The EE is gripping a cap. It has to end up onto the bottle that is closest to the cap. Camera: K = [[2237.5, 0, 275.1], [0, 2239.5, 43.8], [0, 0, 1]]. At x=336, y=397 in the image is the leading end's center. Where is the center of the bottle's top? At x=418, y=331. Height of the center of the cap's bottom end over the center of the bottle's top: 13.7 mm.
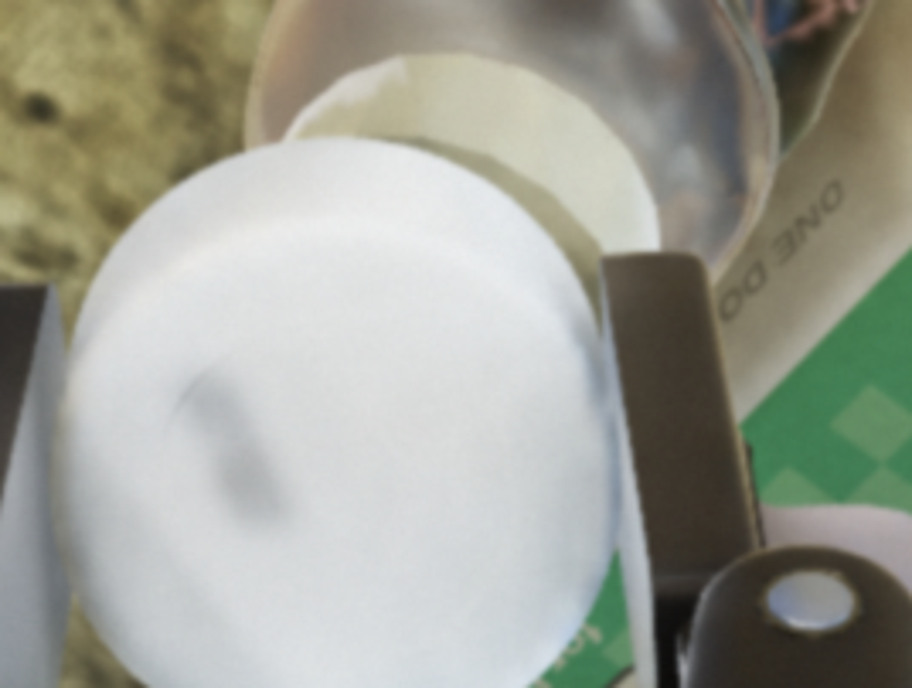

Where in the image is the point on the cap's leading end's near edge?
x=434, y=153
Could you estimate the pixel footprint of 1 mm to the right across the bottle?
12.4
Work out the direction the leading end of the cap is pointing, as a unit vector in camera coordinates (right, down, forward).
[0.04, -0.20, 0.98]
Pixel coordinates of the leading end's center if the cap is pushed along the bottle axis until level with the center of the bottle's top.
x=379, y=307
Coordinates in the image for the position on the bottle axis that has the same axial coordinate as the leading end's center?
x=377, y=423
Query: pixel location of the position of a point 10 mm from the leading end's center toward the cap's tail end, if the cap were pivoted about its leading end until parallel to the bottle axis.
x=300, y=471
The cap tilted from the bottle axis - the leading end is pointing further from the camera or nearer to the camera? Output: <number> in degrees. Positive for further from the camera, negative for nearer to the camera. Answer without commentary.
17
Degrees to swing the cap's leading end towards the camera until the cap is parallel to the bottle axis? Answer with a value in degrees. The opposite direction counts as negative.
17
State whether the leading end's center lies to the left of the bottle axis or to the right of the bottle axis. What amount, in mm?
Left, 3.7 mm
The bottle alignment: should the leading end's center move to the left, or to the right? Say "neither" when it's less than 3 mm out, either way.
Right
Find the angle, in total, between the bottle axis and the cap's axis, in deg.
19°
